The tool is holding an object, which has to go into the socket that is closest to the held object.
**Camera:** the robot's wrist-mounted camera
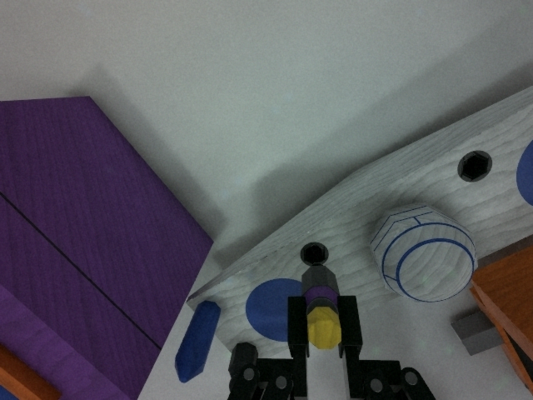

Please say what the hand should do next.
Swing the object's tail end 10 degrees away from the viewer, pivoting on its leading end. Shift the object 2.2 mm toward the viewer. Then guide it straight in.
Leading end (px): [317, 268]
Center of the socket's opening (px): [314, 254]
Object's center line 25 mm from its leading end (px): [320, 293]
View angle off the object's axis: 23 degrees
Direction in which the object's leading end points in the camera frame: [0.12, -0.18, 0.98]

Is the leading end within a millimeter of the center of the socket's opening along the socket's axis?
No
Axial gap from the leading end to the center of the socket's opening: 8.9 mm
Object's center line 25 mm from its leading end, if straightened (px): [322, 303]
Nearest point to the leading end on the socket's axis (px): [315, 264]
